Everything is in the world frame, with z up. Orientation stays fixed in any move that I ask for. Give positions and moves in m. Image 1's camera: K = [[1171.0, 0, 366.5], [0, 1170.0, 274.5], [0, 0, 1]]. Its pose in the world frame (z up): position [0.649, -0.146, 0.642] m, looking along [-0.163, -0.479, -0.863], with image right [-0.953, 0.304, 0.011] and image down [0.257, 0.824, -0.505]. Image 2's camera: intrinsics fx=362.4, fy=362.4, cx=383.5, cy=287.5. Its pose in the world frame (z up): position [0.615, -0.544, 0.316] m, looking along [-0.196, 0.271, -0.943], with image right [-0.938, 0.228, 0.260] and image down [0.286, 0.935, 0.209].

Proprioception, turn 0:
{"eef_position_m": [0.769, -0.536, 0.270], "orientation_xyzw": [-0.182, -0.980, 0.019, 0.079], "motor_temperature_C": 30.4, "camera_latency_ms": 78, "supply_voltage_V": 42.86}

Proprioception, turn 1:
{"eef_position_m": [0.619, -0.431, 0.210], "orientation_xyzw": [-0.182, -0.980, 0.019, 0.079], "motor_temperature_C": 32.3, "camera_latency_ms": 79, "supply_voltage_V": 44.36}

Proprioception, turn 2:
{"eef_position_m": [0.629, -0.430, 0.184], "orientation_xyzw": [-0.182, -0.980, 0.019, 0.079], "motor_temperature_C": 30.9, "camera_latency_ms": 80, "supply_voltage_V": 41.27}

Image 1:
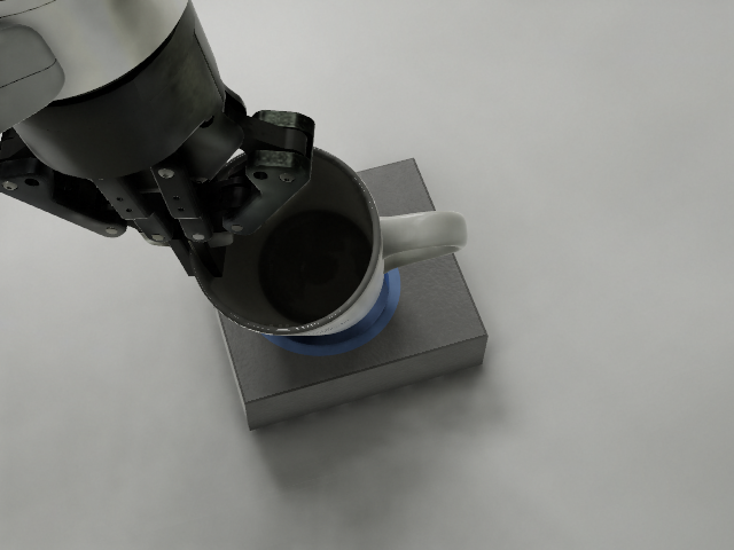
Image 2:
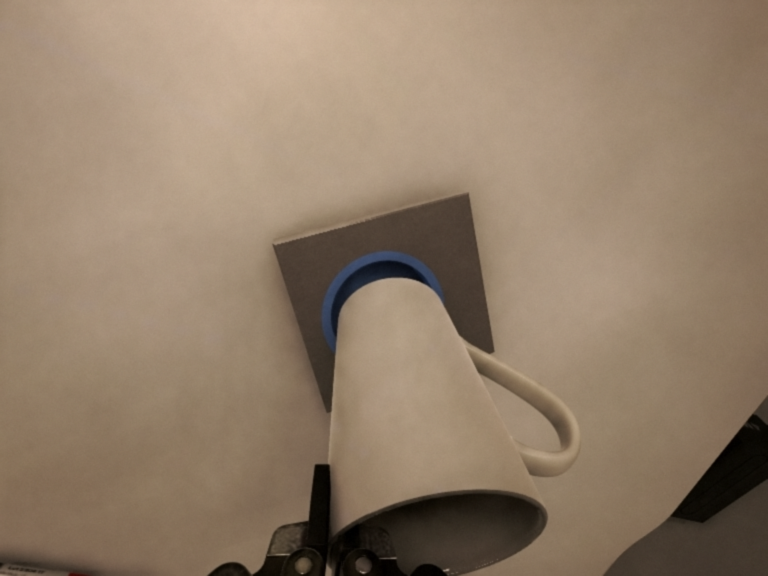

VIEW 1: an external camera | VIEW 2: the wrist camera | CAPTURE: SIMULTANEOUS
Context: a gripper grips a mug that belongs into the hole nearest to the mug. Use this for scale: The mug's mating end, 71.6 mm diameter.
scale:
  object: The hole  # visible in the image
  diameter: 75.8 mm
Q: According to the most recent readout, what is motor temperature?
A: 30.9 C
